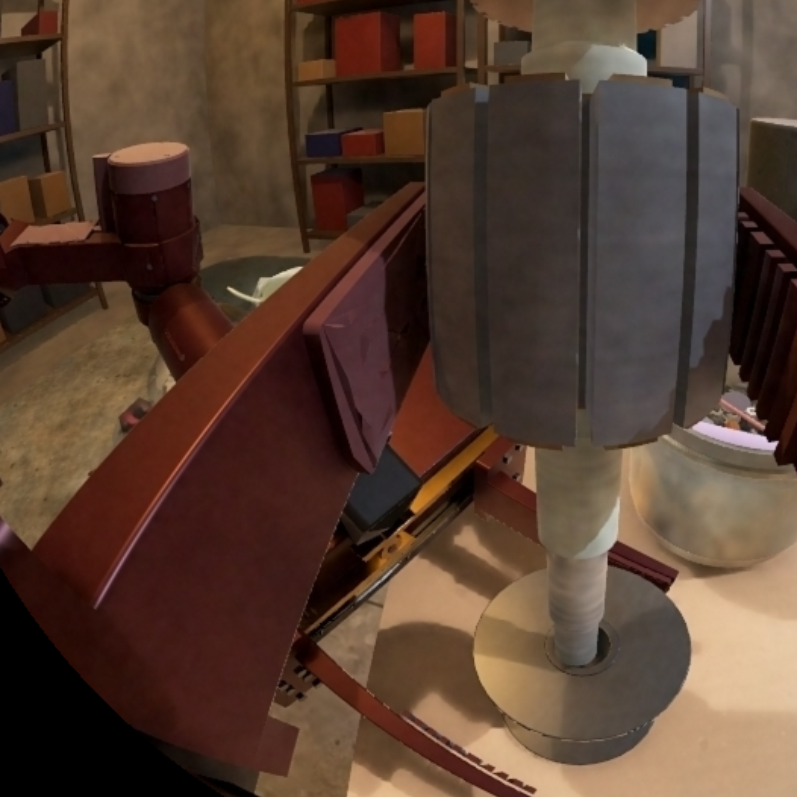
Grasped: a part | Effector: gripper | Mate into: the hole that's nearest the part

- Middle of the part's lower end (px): (575, 652)
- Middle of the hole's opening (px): (582, 644)
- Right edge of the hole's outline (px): (609, 644)
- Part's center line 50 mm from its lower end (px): (577, 513)
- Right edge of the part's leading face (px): (596, 652)
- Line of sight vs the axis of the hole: 21.0°
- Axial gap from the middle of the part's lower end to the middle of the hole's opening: 2.9 mm
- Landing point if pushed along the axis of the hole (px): (575, 655)
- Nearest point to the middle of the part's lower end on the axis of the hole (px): (582, 640)
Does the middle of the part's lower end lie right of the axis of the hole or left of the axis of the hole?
Left
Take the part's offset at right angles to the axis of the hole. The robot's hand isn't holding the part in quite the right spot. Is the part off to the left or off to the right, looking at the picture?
It's off to the left.
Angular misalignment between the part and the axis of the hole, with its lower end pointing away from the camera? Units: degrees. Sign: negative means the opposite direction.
-12.4
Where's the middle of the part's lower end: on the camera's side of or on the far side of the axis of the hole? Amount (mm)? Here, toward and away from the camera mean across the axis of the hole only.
Camera's side, 3.5 mm
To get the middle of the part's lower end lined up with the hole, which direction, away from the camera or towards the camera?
Away
